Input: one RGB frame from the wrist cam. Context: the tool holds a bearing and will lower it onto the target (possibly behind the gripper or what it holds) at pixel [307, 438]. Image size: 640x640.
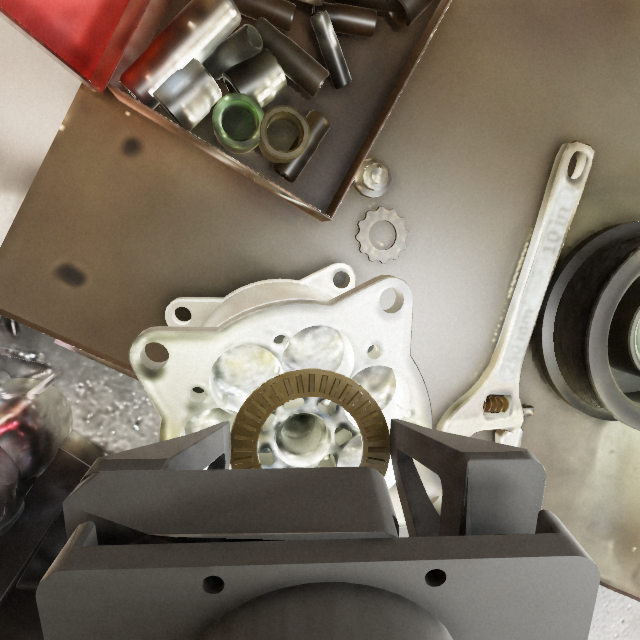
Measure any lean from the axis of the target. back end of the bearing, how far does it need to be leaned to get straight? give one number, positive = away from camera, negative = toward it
+8°
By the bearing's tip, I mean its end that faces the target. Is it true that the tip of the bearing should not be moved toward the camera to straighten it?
No
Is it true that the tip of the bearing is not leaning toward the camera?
Yes
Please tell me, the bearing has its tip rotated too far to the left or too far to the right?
Too far to the right.
